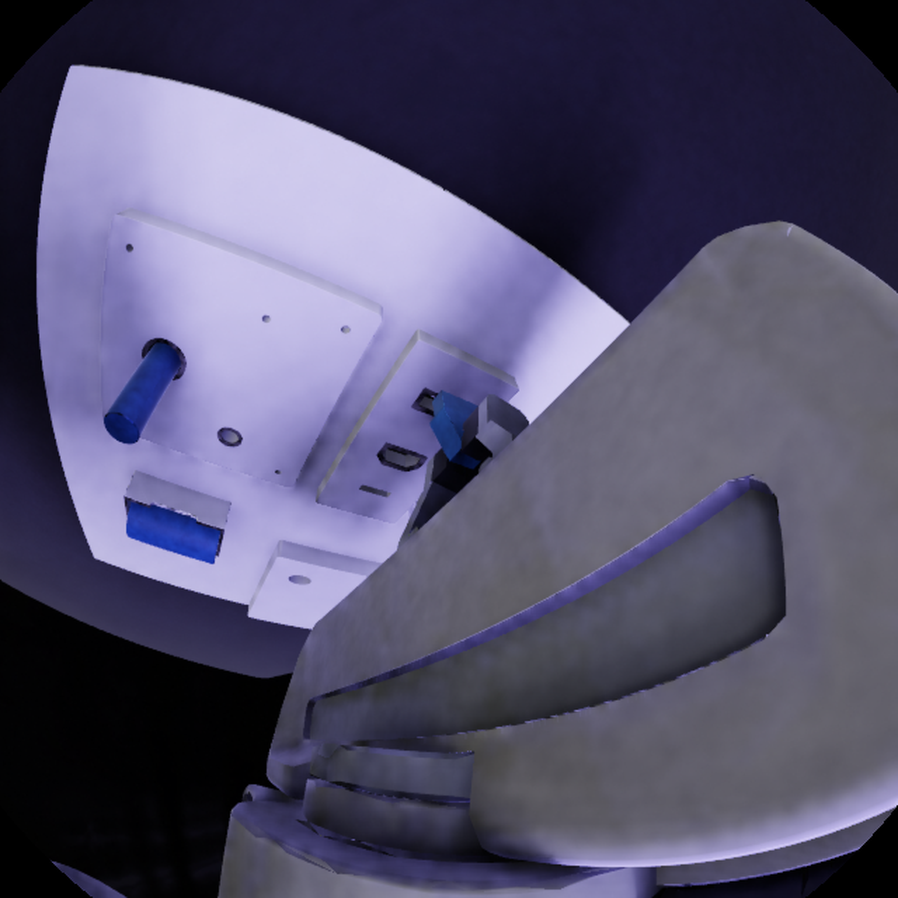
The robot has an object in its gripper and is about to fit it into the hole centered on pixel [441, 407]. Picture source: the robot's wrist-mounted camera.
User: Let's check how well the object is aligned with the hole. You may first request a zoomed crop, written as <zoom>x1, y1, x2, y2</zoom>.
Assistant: <zoom>350, 330, 540, 520</zoom>
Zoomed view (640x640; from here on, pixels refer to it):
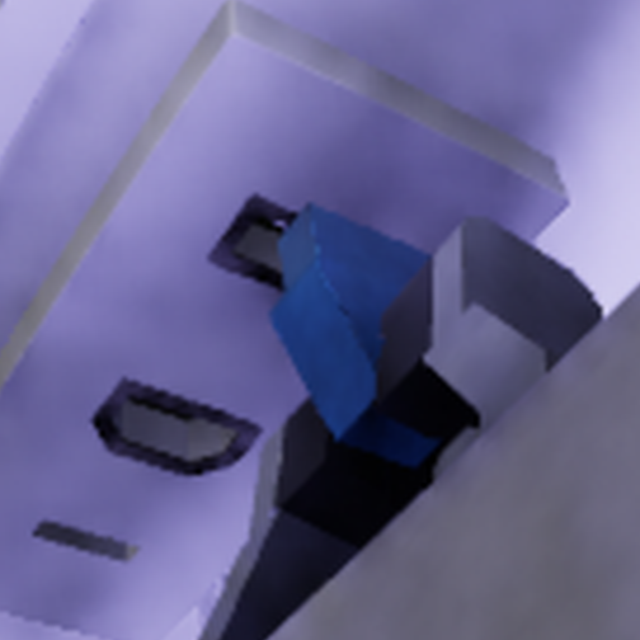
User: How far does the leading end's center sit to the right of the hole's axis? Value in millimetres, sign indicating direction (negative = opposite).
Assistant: +6.4
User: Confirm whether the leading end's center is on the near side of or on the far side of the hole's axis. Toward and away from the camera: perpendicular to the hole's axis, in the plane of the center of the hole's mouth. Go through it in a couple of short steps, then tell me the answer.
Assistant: Leading end at [362, 251], hole at [310, 261]
Gap along the axis ≈ 14.7 mm
Pushed straight in, it lands at [347, 172]
Its miss has a component of 81.8 px to the near side
Scale that way ≈ 6.16 px/mm
Offset = 81.8 / 6.16 = 13.3 mm
Final answer: near side
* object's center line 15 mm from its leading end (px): [382, 344]
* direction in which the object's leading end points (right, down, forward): [-0.12, -0.73, 0.67]
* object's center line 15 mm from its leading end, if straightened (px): [380, 344]
